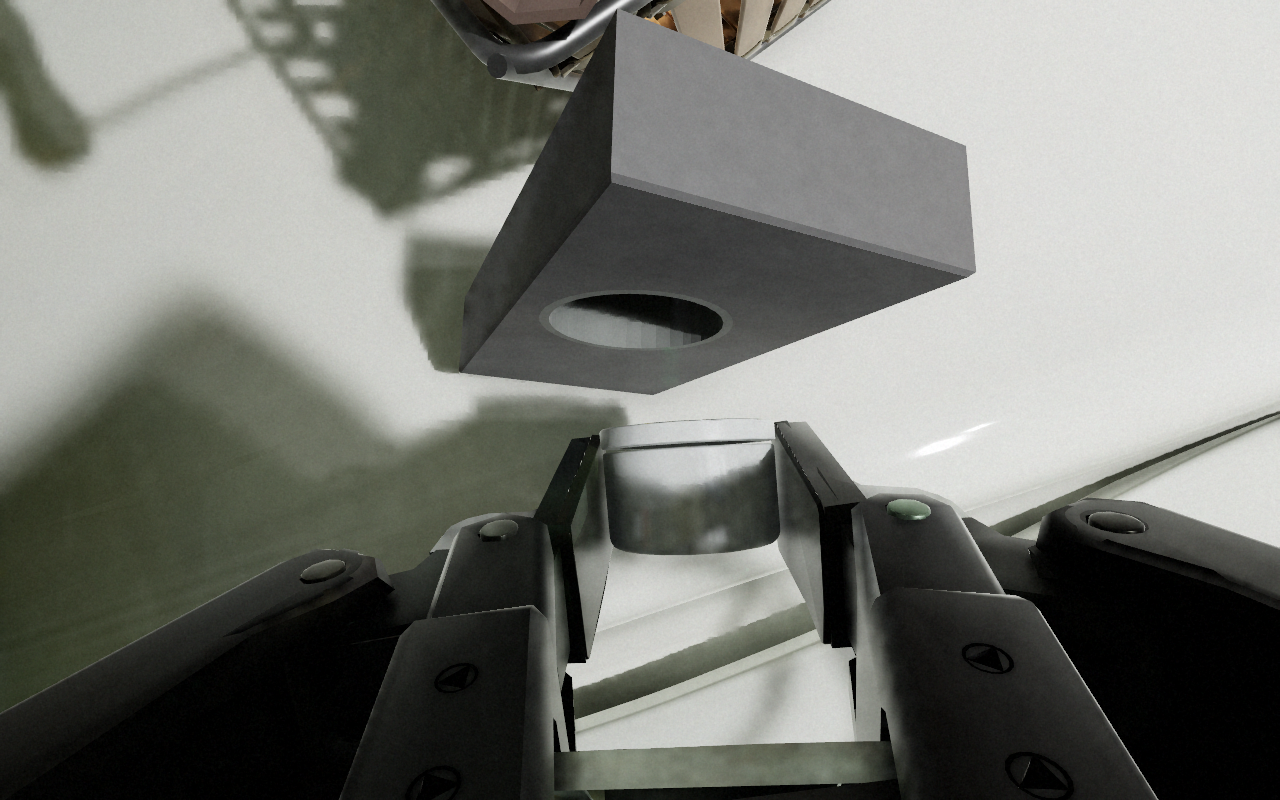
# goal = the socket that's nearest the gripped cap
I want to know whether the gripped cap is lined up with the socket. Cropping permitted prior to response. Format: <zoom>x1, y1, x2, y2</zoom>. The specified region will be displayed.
<zoom>380, 220, 860, 700</zoom>
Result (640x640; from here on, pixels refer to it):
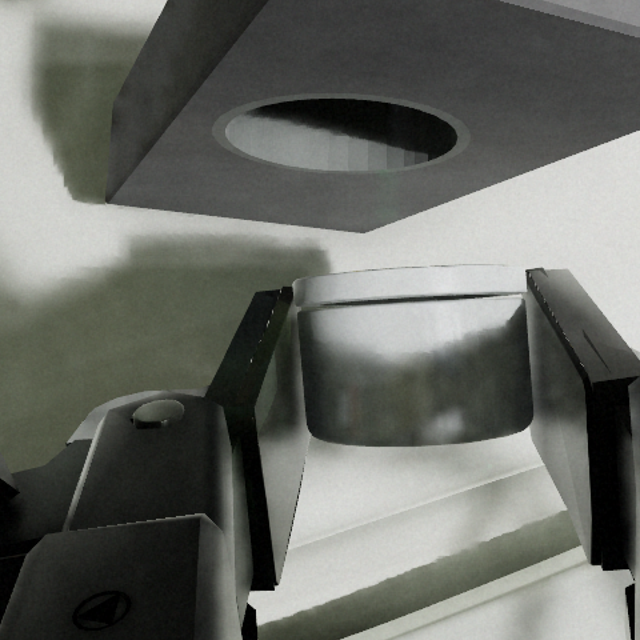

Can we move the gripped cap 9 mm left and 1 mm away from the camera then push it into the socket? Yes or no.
No. Swing the gripped cap's tail end 4° left and 5° toward the camera, pivoting on its leading end. Then make that move, and push it straight in.
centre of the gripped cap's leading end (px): x=407, y=274
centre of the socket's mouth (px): x=341, y=139
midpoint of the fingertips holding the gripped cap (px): x=411, y=345
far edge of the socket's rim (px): x=344, y=171
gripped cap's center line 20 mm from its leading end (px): x=417, y=427
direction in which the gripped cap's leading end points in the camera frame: [-0.06, -0.99, 0.11]
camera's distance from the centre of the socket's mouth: 11.3 cm
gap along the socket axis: 19 mm
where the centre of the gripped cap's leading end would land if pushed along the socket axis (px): x=409, y=139
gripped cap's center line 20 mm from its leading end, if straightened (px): x=405, y=428
